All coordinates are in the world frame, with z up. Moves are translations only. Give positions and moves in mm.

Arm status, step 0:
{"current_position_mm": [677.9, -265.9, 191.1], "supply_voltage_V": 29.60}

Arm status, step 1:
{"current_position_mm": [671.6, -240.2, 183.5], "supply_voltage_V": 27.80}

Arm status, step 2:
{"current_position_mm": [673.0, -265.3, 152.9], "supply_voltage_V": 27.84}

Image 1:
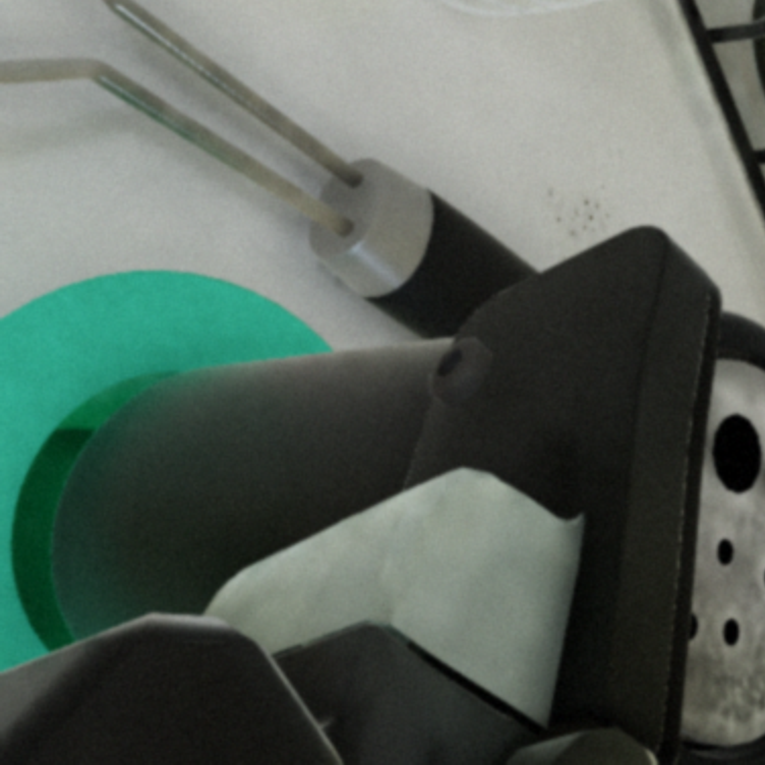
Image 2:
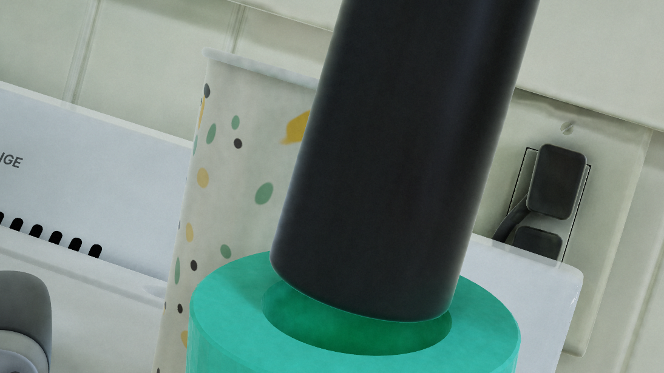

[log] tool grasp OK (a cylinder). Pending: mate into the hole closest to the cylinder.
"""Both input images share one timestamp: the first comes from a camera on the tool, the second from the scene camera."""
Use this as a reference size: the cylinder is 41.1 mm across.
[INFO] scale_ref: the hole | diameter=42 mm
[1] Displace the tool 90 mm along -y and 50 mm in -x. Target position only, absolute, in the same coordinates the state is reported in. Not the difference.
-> [623.0, -355.3, 152.9]
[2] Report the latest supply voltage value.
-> 27.84 V
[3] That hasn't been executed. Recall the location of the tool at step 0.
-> [677.9, -265.9, 191.1]
